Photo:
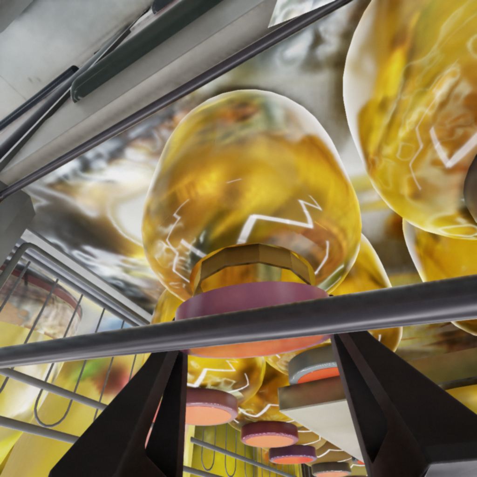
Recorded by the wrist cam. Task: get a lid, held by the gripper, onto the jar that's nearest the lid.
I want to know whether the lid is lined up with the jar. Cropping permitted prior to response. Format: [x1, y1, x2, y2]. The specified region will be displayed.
[140, 190, 360, 410]
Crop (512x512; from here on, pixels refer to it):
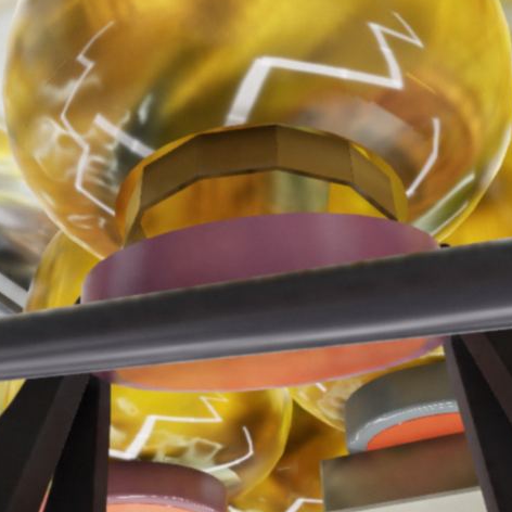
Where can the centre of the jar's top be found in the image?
x=263, y=255
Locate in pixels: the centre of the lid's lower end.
x=262, y=282
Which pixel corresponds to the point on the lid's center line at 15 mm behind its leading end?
x=271, y=358
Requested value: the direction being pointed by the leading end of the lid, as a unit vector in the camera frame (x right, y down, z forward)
[-0.09, -0.86, 0.51]
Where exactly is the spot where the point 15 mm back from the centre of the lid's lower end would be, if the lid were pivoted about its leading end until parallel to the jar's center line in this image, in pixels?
x=265, y=352
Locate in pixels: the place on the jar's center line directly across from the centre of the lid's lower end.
x=264, y=304
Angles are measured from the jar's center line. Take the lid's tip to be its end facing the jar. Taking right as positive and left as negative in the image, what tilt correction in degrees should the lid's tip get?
4°
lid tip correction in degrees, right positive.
4
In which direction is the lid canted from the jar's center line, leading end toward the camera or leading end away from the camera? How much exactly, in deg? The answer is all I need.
toward, 14°
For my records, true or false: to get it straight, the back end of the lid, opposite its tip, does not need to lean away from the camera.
True
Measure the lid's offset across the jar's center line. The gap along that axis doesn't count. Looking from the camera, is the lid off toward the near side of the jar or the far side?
Near side
